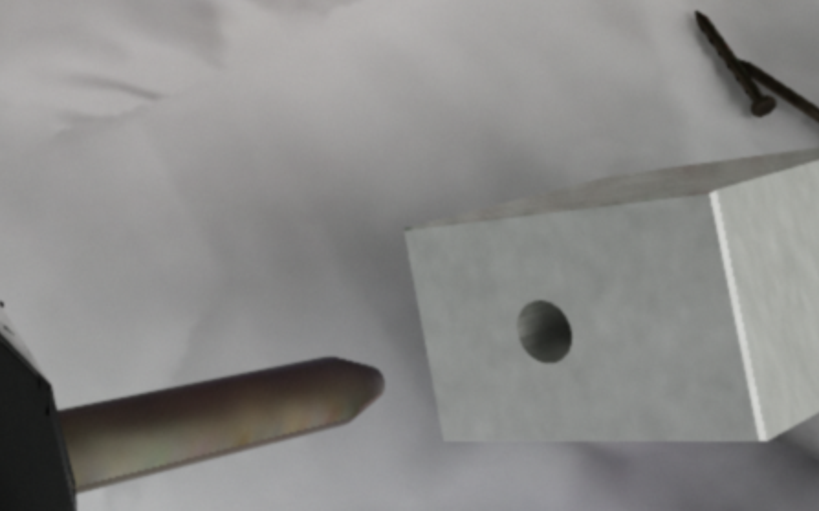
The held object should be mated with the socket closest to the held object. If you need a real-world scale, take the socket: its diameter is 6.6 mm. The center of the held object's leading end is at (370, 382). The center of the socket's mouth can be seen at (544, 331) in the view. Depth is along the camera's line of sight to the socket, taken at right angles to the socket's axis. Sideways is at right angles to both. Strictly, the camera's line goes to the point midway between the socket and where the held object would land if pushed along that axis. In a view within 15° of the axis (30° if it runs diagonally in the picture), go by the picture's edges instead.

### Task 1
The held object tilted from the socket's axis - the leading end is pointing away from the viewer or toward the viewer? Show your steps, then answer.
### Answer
If it were straight, the held object would be seen about 41° from end-on
It's seen about 37° from end-on
Its rear end leans 41 - 37 = 4° toward the viewer, so its leading end points away from the viewer
=> Away
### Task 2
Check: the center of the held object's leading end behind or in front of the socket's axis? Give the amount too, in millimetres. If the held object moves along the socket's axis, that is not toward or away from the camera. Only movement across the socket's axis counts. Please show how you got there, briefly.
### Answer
Leading end at (370, 382), socket at (544, 331)
Gap along the axis ≈ 32.7 mm
Pushed straight in, it lands at (567, 312)
Its miss has a component of 29.3 px toward the viewer
Scale that way ≈ 8.03 px/mm
Offset = 29.3 / 8.03 = 3.6 mm
=> In front, 3.6 mm
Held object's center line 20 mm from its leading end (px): (223, 415)
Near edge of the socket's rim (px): (569, 322)
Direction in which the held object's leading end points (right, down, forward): [0.68, 0.02, 0.74]
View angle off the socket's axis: 35°
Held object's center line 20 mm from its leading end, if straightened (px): (215, 438)
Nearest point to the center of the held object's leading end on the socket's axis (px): (346, 404)
